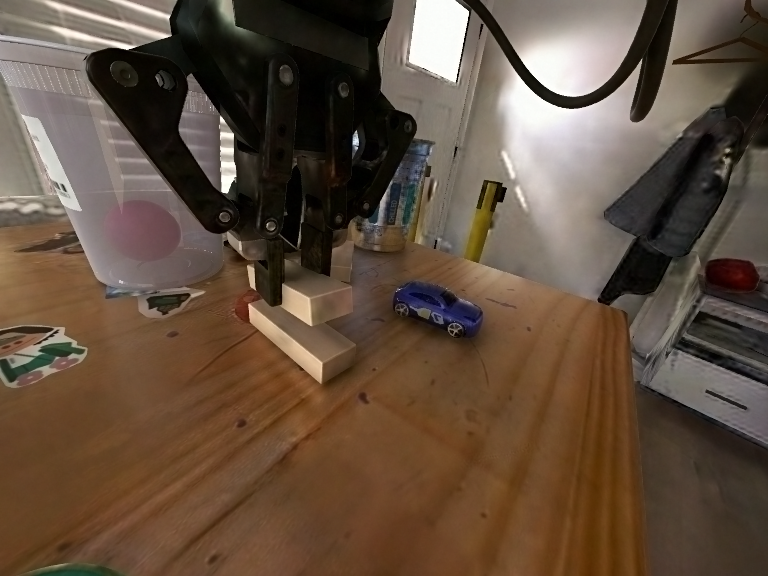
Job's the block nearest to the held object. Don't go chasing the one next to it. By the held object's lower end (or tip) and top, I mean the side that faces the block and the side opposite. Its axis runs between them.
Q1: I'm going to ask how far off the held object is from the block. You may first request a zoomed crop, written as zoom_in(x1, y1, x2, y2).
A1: zoom_in(200, 200, 390, 390)
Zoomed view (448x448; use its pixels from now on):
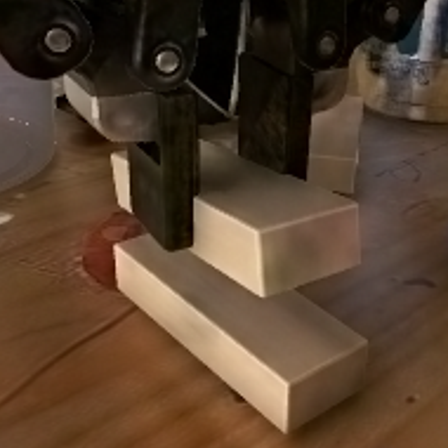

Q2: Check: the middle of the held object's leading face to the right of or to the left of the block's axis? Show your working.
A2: Lower end at (227, 232), block at (233, 288)
Gap along the axis ≈ 16.9 mm
Pushed straight on, it lands at (227, 291)
Its miss has a component of 5.5 px to the left
Scale that way ≈ 4.1 px/mm
Offset = 5.5 / 4.1 = 1.3 mm
Final answer: left

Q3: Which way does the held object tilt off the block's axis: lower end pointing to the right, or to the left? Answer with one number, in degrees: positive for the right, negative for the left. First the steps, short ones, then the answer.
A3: Lower end at (227, 232)
10 mm back along its center line: (223, 193)
If it were straight, that would be at (227, 195)
The difference has a component of 3.9 px to the left
At about 4.4 px/mm, that's 3.9 / 4.4 = 0.9 mm
Its top leans asin(0.9 / 10) = 5° that way, so its lower end points to the right
Final answer: 5

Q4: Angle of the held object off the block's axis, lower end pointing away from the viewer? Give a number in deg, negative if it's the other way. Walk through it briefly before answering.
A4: If it were straight, the held object would be seen about 61° from end-on
It's seen about 69° from end-on
Its top leans 69 - 61 = 8° away from the viewer, so its lower end points toward the viewer
Final answer: -8

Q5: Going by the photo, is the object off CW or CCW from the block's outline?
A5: It's off 6° CW.

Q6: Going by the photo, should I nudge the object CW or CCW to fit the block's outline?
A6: Nudge it 6° CCW.

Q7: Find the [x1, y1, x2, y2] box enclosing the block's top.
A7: [111, 218, 371, 385]

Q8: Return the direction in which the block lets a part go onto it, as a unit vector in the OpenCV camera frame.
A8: [-0.12, 0.89, 0.44]

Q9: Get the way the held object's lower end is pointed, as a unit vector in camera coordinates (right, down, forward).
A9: [0.00, 0.94, 0.34]
